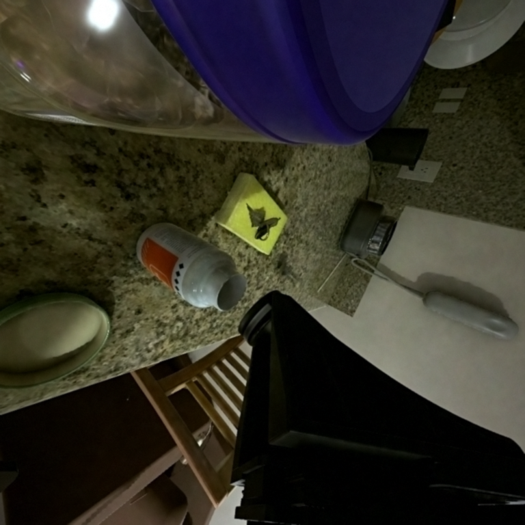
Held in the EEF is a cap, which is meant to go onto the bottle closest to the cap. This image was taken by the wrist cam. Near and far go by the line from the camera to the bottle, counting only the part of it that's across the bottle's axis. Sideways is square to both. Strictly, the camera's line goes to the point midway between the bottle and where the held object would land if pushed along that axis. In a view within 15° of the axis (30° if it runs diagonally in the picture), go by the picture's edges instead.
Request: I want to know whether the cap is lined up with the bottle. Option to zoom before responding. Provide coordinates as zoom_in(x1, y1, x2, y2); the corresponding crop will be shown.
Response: zoom_in(180, 240, 290, 350)
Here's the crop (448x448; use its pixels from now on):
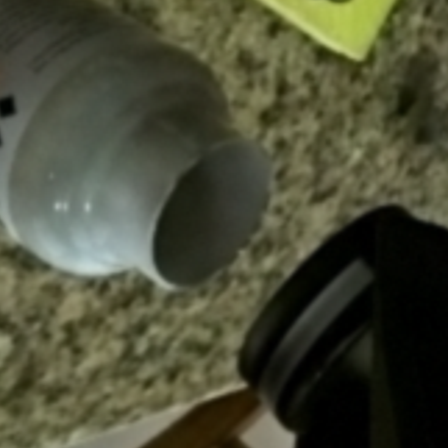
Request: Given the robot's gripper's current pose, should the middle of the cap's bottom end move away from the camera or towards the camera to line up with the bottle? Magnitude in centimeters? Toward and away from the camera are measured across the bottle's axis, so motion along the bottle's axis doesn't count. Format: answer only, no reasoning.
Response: 0.55 cm towards
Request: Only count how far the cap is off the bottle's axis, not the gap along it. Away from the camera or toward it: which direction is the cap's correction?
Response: Toward the camera.
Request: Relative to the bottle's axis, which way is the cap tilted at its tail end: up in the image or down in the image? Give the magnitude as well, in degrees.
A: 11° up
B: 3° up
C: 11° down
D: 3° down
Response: C
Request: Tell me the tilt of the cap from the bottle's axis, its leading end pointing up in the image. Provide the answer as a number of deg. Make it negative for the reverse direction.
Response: +11
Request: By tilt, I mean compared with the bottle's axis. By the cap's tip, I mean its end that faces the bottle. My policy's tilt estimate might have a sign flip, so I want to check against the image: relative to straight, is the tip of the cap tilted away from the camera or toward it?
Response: The tip is tilted toward the camera.
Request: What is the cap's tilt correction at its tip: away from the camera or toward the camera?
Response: The tip needs 10° away from the camera.
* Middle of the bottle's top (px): (214, 214)
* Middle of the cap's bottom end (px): (324, 290)
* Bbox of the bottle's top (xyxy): [145, 136, 273, 291]
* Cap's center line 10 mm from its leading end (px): (364, 331)
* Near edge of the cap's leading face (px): (290, 273)
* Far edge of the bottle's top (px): (252, 239)
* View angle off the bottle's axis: 55°
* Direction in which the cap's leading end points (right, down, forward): [-0.69, -0.60, 0.41]
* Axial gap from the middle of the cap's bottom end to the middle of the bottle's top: 2.46 cm
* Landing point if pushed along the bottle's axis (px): (226, 225)
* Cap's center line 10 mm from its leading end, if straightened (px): (368, 319)
